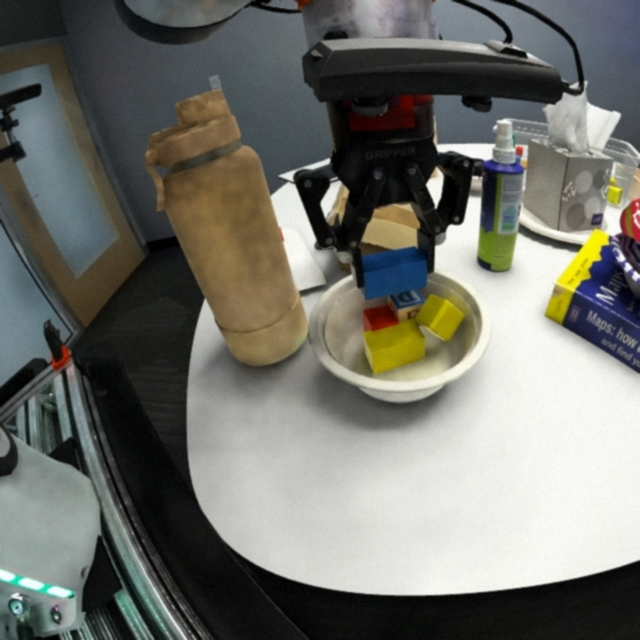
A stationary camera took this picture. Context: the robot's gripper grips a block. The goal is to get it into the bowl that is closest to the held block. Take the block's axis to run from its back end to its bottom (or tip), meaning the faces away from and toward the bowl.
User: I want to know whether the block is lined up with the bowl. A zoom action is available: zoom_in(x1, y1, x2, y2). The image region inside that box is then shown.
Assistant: zoom_in(250, 120, 600, 470)
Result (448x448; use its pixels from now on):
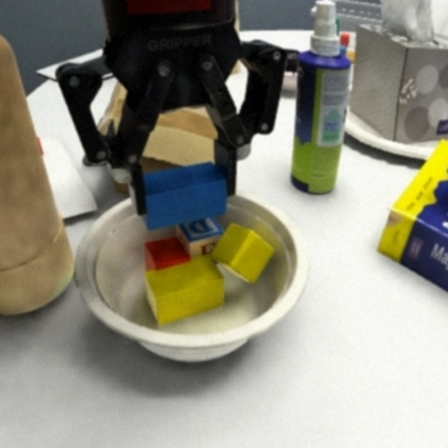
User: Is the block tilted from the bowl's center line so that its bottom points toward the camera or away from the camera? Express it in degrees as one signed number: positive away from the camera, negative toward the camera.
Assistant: -1
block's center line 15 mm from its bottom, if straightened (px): (180, 194)
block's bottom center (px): (181, 211)
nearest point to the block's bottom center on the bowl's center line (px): (191, 244)
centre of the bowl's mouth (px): (191, 248)
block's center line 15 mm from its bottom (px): (181, 194)
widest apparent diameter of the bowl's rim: 210 px
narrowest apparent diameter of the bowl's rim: 143 px
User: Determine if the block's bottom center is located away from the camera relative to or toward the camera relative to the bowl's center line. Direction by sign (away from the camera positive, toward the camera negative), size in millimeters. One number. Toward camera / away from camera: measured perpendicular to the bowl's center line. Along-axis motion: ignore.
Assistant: 36.6
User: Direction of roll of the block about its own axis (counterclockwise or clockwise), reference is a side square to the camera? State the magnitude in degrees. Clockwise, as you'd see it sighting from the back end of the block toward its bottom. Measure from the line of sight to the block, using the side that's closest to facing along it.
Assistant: 20° counterclockwise
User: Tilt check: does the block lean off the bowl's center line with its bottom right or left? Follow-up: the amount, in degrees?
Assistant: 3° left
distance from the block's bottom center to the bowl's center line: 37.0 mm
